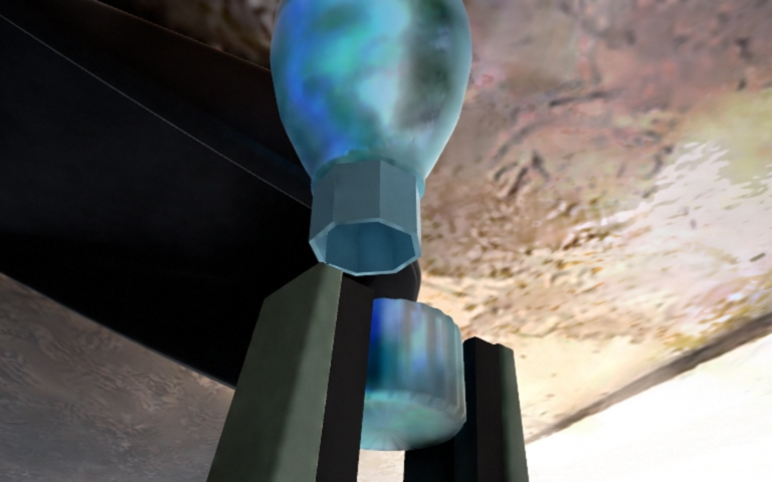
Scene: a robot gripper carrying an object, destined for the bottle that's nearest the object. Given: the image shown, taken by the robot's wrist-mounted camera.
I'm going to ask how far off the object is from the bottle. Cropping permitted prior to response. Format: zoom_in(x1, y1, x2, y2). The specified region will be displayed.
zoom_in(230, 170, 540, 480)
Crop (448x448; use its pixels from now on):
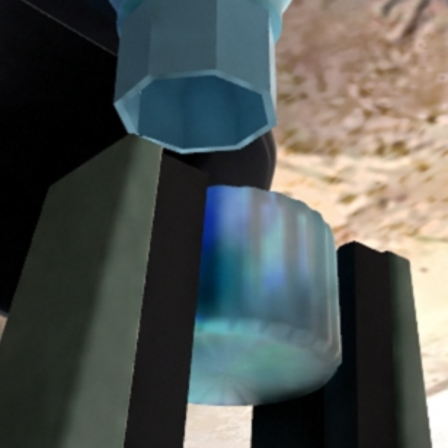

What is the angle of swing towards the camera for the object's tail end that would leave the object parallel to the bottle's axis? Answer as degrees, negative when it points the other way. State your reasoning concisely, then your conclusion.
If it were straight, the object would be seen about 68° from end-on
It's seen about 62° from end-on
Its tail end leans 68 - 62 = 6° nearer to the camera, so its leading end points further from the camera
So: -6

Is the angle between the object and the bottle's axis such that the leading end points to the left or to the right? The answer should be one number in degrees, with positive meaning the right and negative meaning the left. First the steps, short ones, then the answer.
Leading end at (227, 240)
10 mm back along its center line: (225, 304)
If it were straight, that would be at (226, 306)
The difference has a component of 1.0 px to the left
At about 7.07 px/mm, that's 1.0 / 7.07 = 0.1 mm
Its tail end leans asin(0.1 / 10) = 1° that way, so its leading end points to the right
So: +1

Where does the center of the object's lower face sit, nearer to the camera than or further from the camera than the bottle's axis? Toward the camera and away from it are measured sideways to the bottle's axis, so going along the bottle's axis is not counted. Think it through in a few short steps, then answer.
Leading end at (227, 240), bottle at (196, 114)
Gap along the axis ≈ 21.0 mm
Pushed straight on, it lands at (227, 119)
Its miss has a component of 4.5 px further from the camera
Scale that way ≈ 3.19 px/mm
Offset = 4.5 / 3.19 = 1.4 mm
So: further

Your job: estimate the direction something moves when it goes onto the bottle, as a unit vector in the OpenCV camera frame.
[0.01, -0.85, 0.53]
